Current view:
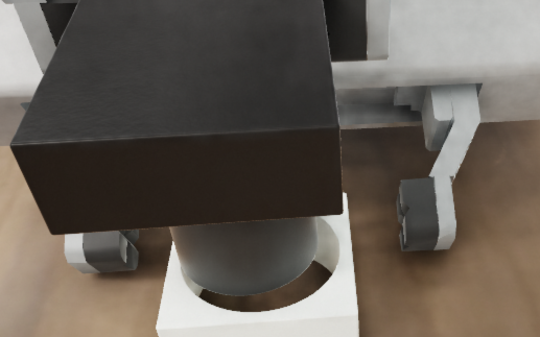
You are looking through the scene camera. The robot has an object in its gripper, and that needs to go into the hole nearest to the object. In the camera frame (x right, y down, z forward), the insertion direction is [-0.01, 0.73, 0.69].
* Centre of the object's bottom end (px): (249, 245)
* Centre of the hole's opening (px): (261, 252)
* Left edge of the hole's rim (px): (180, 266)
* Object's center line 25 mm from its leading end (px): (235, 169)
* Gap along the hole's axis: 0.0014 m
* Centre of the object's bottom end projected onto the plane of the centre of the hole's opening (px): (250, 249)
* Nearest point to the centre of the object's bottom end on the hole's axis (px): (260, 249)
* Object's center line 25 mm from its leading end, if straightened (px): (235, 168)

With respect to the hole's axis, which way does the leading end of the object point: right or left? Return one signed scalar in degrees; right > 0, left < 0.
0

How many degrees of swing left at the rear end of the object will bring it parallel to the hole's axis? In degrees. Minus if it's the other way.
0

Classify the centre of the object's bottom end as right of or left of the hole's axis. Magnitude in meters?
0.0027 m left

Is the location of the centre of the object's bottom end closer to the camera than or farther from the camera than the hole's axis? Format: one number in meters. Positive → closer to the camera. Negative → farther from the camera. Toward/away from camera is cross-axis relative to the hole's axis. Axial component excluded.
-0.0020

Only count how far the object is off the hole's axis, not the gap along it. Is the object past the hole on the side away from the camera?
Yes
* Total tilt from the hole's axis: 1 degree
